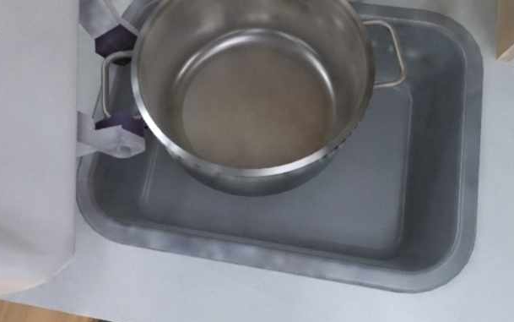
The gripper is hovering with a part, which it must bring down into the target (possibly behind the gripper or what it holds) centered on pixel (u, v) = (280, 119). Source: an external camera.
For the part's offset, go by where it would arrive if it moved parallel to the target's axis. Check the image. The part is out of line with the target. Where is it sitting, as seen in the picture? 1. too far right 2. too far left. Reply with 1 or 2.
2

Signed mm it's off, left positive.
16.4 mm

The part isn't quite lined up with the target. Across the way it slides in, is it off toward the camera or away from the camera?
away

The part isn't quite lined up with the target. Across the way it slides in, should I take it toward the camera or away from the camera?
toward

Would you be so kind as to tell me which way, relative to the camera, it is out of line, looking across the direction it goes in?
Away from the camera

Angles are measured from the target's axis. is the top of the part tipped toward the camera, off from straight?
no

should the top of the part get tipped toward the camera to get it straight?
yes

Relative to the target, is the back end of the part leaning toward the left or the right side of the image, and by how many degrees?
Toward the right side, 2.2 degrees

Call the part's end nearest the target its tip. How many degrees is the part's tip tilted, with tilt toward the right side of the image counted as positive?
-2.2°
